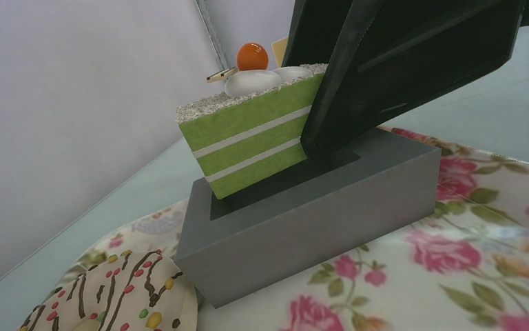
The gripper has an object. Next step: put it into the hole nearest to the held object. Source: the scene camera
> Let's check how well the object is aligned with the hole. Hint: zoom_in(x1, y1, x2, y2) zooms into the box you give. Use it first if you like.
zoom_in(130, 10, 410, 290)
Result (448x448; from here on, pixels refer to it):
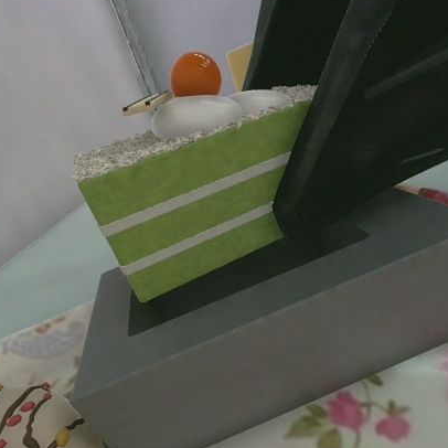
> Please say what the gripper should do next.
Swing the object's back end 4° to the left and 4° further from the camera, pivoting on its lower end. Turn it 10° clockwise, as seen from its back end. Move the object 1.3 mm to the left and 5.1 mm nearer to the camera. Then guide it straight in.
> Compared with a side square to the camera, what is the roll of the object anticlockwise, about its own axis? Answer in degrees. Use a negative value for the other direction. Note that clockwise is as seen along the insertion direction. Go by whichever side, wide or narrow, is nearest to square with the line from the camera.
19
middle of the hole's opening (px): (235, 258)
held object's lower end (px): (231, 232)
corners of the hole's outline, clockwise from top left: (131, 275), (312, 201), (373, 235), (127, 338)
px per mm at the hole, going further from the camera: 1.7
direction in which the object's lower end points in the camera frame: [0.24, 0.82, 0.52]
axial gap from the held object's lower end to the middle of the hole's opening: 6.0 mm
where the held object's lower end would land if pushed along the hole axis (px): (237, 248)
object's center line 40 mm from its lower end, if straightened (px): (181, 88)
